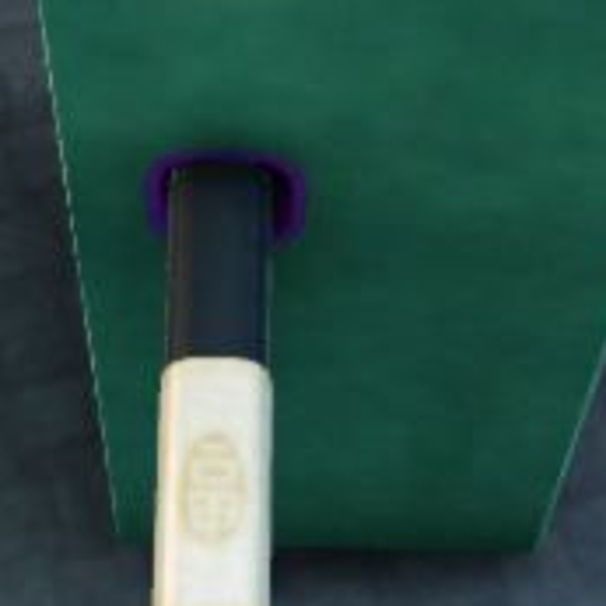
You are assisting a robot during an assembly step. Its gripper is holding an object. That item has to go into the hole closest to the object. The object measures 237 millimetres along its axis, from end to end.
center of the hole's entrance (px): (226, 201)
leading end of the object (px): (221, 184)
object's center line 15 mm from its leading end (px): (217, 359)
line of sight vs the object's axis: 51°
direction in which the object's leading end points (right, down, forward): [0.00, -0.93, 0.37]
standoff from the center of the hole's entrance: 0.8 mm
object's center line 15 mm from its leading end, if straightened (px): (214, 366)
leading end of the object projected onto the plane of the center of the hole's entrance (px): (221, 174)
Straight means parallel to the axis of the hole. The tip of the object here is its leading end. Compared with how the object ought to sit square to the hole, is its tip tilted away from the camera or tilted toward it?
Away from the camera
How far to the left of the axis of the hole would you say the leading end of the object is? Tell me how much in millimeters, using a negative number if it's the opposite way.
0.4
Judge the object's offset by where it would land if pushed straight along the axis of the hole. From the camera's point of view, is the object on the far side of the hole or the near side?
The near side
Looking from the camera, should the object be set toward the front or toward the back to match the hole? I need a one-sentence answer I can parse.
It should be set toward the back.
